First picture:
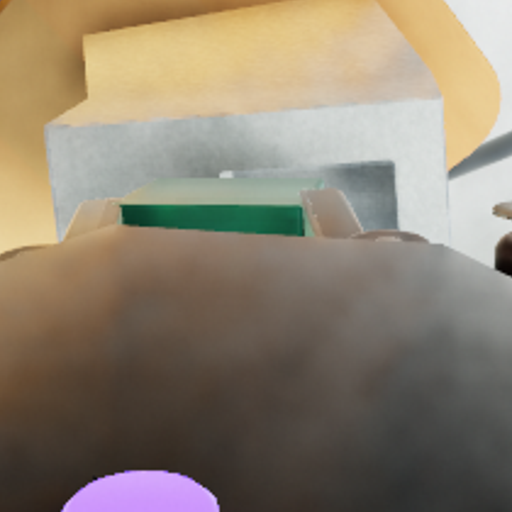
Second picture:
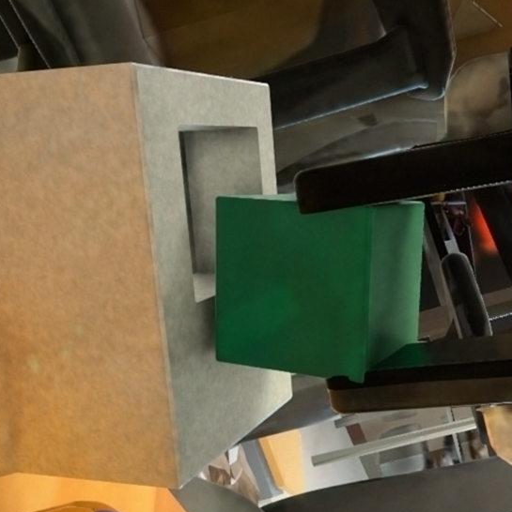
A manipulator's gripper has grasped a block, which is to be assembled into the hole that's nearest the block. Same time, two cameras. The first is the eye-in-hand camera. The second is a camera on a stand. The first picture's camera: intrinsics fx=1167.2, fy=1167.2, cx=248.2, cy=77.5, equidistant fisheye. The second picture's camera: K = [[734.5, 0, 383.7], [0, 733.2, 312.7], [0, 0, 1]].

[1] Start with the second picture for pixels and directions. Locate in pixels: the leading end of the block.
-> (255, 271)
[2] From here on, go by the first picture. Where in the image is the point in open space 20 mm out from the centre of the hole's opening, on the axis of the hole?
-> (308, 282)
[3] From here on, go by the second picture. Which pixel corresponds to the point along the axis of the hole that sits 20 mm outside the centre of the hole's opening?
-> (325, 206)
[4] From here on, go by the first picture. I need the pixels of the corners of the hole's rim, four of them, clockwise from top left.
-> (219, 172), (395, 159), (405, 323), (235, 334)
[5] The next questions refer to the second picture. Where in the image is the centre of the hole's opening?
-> (228, 208)
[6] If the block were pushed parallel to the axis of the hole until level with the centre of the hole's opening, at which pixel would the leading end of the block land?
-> (233, 271)
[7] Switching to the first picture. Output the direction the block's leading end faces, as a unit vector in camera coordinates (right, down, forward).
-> [0.17, -0.07, 0.98]
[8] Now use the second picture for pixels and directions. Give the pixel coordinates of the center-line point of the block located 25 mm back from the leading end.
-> (375, 283)
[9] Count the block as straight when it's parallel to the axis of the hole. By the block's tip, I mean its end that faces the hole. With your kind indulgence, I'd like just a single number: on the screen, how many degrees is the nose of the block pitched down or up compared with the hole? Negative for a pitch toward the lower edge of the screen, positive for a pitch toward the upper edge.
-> +4°
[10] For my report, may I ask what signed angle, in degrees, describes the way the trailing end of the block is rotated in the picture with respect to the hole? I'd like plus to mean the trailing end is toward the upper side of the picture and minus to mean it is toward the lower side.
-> -4°
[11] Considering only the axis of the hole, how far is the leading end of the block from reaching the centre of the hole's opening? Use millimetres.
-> 4.7 mm
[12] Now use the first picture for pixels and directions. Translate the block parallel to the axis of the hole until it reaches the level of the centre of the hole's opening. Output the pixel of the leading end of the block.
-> (244, 252)
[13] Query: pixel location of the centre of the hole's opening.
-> (313, 249)
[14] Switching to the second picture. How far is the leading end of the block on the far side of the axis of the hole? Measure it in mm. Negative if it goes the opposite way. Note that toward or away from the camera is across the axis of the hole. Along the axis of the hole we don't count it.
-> 1.2
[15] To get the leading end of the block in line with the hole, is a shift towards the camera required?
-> yes
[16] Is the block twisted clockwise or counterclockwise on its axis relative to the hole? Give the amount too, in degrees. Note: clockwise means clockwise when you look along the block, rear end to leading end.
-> clockwise, 3°
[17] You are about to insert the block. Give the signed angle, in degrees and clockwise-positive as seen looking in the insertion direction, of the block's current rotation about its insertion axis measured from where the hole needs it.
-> +3°
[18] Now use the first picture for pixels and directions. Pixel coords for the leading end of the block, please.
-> (241, 259)
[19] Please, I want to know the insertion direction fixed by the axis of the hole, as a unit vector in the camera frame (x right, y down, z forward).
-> [0.10, -0.13, 0.99]
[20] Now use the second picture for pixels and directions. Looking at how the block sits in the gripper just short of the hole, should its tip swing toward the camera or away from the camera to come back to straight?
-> Its tip should swing 3° toward the camera.
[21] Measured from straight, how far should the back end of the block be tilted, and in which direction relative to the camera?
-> 3°, away from the camera
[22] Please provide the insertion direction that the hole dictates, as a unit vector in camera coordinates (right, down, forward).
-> [-0.96, -0.02, 0.29]
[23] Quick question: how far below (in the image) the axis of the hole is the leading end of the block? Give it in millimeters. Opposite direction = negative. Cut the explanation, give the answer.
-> 12.3
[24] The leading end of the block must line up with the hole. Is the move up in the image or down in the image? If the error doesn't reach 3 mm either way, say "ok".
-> up
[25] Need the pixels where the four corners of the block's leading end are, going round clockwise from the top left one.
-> (213, 195), (291, 193), (289, 332), (213, 362)
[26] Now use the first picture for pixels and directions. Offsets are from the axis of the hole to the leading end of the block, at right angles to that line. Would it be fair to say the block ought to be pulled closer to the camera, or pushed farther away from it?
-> pulled
